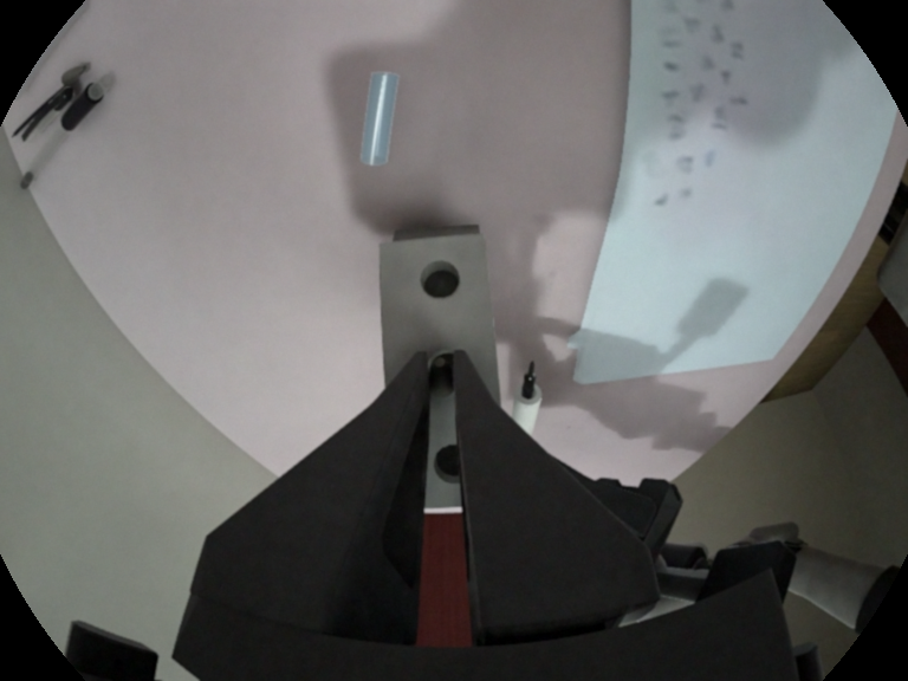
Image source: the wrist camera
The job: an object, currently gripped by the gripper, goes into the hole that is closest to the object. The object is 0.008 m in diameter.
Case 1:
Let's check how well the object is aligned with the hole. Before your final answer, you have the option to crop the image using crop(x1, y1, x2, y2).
crop(380, 330, 500, 450)
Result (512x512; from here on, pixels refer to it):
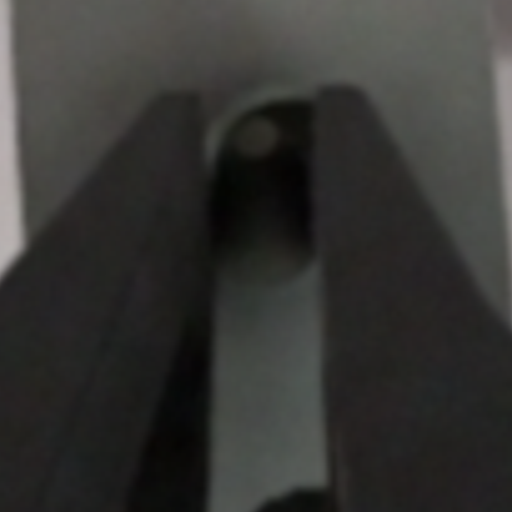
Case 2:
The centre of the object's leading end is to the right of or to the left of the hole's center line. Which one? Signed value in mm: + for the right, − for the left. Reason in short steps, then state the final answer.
Leading end at (265, 238), hole at (285, 173)
Gap along the axis ≈ 1.6 mm
Pushed straight in, it lands at (266, 238)
Its miss has a component of 18.4 px to the left
Scale that way ≈ 13.69 px/mm
Offset = 18.4 / 13.69 = 1.3 mm
Answer: -1.3
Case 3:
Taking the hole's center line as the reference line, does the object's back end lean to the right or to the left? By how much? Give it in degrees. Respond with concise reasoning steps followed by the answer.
Leading end at (265, 238)
10 mm back along its center line: (258, 178)
If it were straight, that would be at (255, 239)
The difference has a component of 2.2 px to the right
At about 15.26 px/mm, that's 2.2 / 15.26 = 0.1 mm
Its back end leans asin(0.1 / 10) = 1° that way, so its leading end points to the left
Answer: 1° right
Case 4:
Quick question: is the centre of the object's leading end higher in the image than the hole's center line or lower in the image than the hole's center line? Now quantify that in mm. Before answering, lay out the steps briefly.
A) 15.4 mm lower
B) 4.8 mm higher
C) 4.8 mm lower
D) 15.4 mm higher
Leading end at (265, 238), hole at (285, 173)
Gap along the axis ≈ 1.6 mm
Pushed straight in, it lands at (266, 238)
Its miss has a component of 65.4 px toward the bottom of the picture
Scale that way ≈ 13.68 px/mm
Offset = 65.4 / 13.68 = 4.8 mm
Answer: C
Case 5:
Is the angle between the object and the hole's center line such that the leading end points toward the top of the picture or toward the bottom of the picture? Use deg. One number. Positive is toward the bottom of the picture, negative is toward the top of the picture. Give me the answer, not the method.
23
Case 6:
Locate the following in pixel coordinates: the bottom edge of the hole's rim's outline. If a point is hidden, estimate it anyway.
(285, 262)
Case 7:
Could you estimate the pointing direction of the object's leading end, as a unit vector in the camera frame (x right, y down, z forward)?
[0.01, 0.51, 0.86]
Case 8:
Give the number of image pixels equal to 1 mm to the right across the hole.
13.7
